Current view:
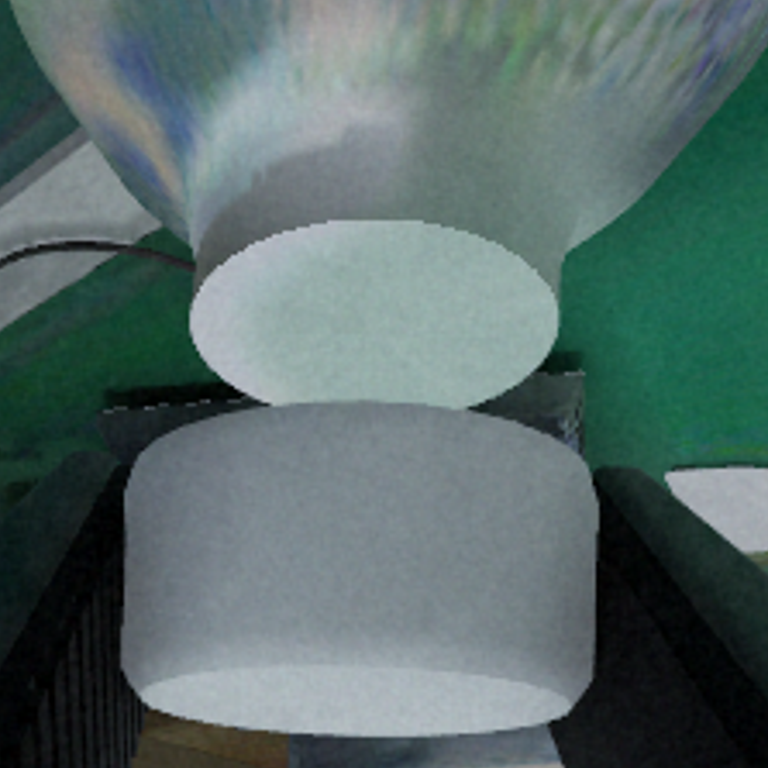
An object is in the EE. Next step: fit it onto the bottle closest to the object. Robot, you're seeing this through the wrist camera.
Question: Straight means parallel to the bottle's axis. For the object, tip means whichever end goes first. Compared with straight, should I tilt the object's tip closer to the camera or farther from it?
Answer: Farther from the camera.
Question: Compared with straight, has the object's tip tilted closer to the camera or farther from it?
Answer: Closer to the camera.
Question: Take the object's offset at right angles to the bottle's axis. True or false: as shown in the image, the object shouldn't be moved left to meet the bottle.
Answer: True
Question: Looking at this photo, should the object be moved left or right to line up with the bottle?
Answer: It should be moved right.
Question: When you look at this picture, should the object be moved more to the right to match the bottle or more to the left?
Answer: right
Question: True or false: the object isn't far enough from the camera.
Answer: True
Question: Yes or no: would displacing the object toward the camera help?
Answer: No
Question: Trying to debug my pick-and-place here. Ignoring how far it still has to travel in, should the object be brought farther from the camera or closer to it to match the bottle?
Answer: Farther
